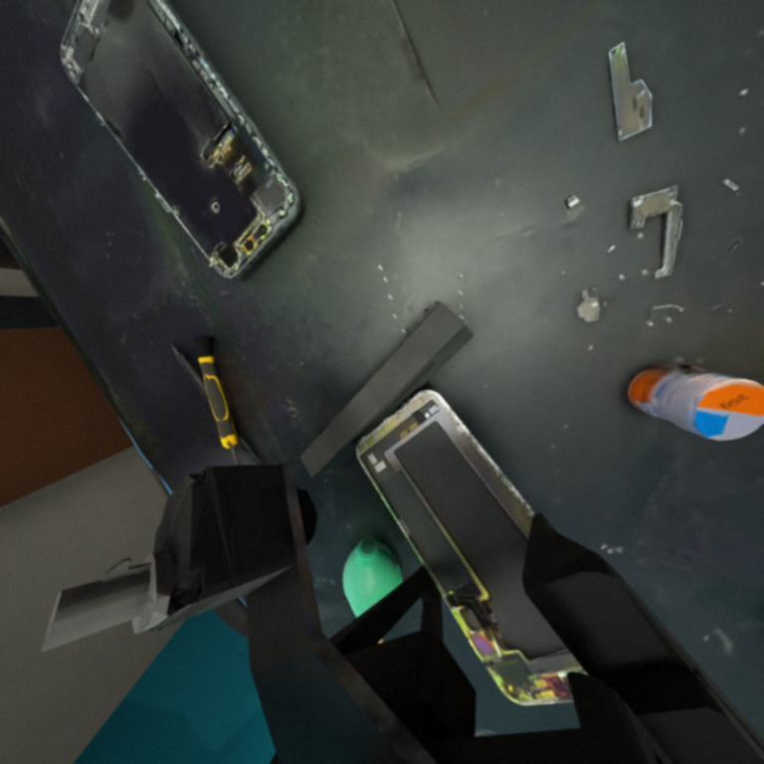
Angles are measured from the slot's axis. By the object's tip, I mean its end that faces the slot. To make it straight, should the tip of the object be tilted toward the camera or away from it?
The tip should be tilted 3° away from the camera.
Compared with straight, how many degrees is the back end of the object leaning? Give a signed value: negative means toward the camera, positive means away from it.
+3°
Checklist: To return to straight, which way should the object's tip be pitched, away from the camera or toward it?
The tip should be pitched 3° away from the camera.
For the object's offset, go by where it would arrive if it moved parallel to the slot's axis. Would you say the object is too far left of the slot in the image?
Yes
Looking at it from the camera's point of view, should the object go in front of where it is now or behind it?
front
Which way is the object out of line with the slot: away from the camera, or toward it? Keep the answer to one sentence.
It is out of line away from the camera.
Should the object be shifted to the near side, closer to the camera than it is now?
Yes
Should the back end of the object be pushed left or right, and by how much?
Right, 4°
